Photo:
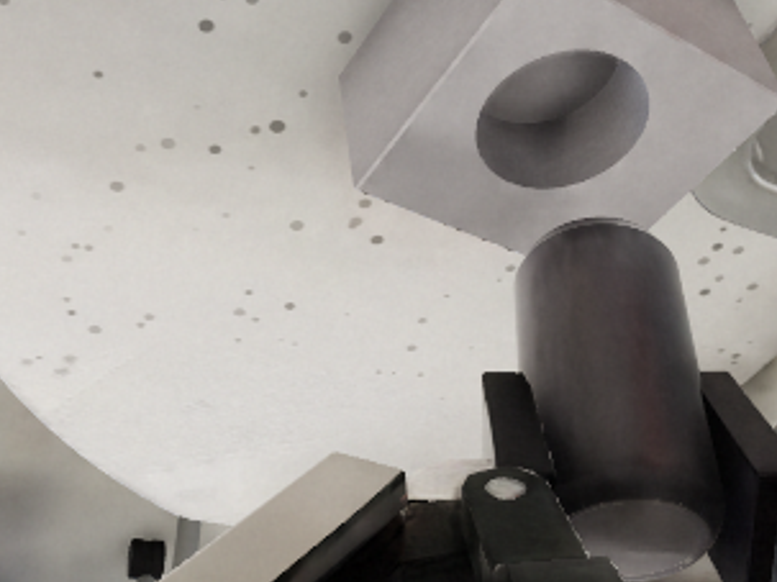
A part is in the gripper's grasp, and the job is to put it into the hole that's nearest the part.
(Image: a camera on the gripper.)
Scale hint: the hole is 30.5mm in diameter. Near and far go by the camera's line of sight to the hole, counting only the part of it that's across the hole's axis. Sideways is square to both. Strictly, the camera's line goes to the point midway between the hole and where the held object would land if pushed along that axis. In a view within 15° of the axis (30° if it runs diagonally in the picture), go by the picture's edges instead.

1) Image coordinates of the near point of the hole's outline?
(541, 57)
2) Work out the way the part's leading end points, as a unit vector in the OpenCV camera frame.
[0.03, -0.75, 0.66]
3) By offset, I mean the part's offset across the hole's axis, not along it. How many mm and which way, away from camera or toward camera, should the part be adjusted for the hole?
14.8 mm toward the camera.
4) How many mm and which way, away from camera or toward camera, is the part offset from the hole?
14.8 mm away from the camera.
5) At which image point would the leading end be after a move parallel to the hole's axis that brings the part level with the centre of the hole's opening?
(567, 185)
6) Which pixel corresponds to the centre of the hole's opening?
(562, 123)
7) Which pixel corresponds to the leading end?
(593, 268)
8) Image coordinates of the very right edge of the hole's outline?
(648, 93)
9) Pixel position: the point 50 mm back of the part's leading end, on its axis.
(625, 516)
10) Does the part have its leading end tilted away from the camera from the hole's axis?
Yes
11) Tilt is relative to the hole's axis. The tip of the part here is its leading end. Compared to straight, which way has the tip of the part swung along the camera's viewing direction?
Away from the camera
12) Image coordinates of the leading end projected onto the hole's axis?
(590, 207)
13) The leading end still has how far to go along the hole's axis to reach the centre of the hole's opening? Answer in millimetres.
20.8 mm
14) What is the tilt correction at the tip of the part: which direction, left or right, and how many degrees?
Left, 7°
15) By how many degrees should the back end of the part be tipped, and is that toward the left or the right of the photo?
7°, toward the right.
